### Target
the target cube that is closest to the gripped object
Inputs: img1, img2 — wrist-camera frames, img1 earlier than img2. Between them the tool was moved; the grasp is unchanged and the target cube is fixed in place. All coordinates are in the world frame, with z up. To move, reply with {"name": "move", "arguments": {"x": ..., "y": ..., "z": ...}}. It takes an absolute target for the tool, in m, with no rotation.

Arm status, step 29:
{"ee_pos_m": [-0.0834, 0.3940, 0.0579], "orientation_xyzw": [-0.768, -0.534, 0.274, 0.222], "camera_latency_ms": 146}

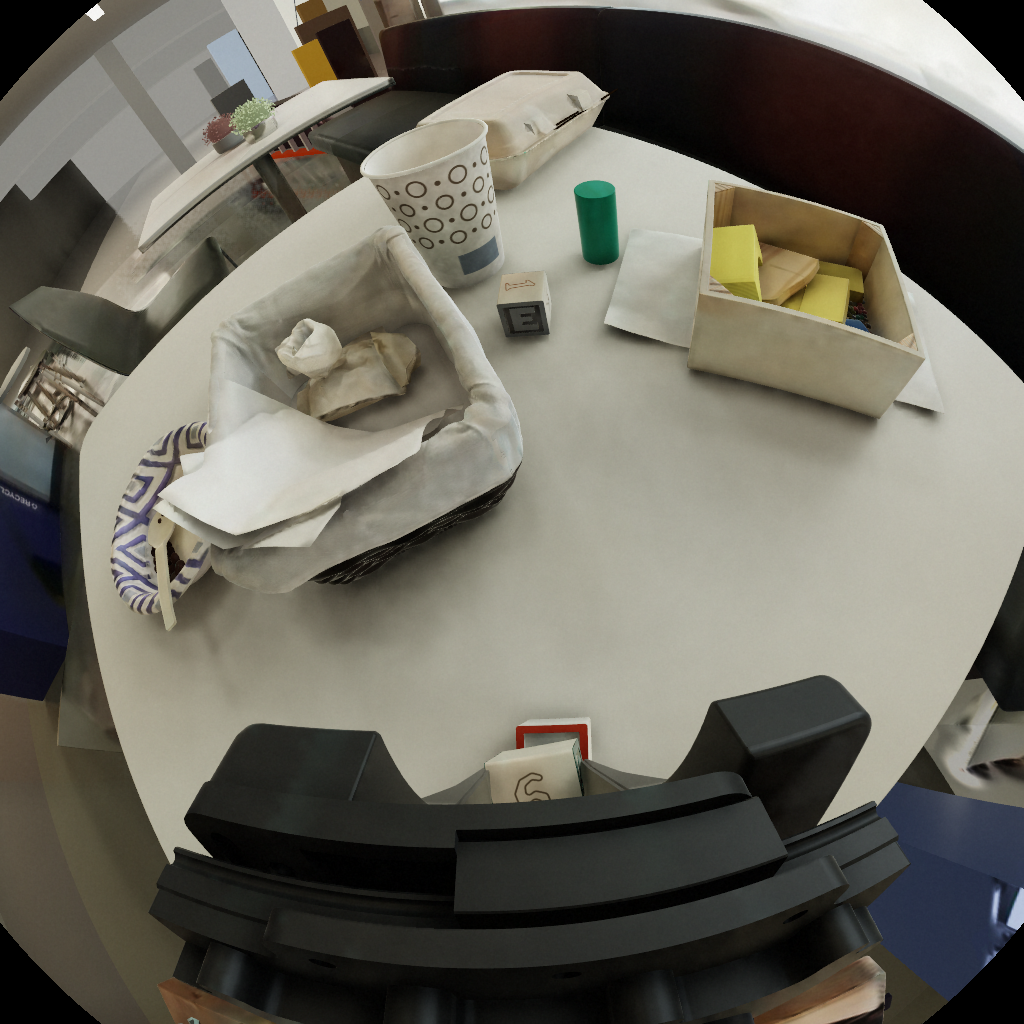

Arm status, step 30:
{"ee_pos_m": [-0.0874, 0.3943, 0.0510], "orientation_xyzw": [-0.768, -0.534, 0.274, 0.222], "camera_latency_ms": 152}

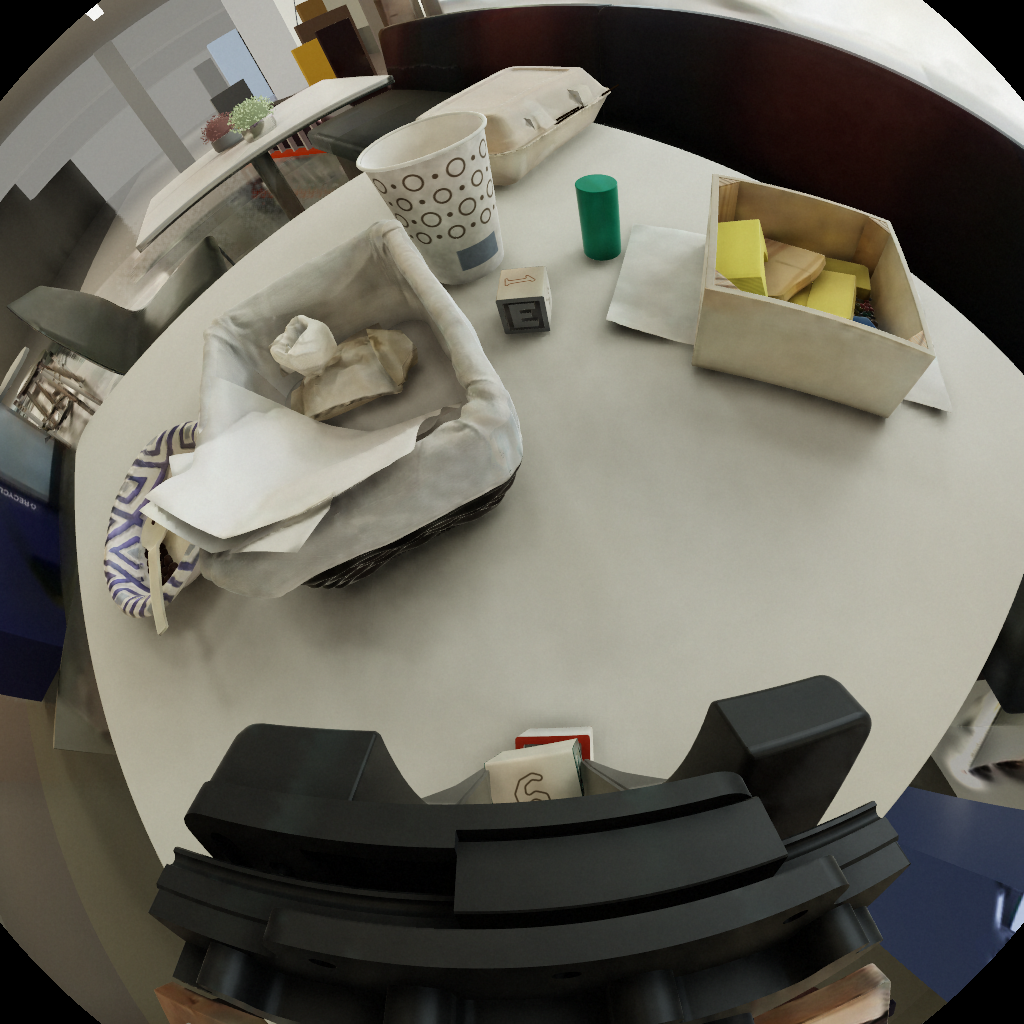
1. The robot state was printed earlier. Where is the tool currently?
[-0.0874, 0.3943, 0.0510]
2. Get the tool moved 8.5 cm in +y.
{"name": "move", "arguments": {"x": -0.0874, "y": 0.4793, "z": 0.0510}}
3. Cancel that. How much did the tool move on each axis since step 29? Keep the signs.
[-0.0040, 0.0003, -0.0069]
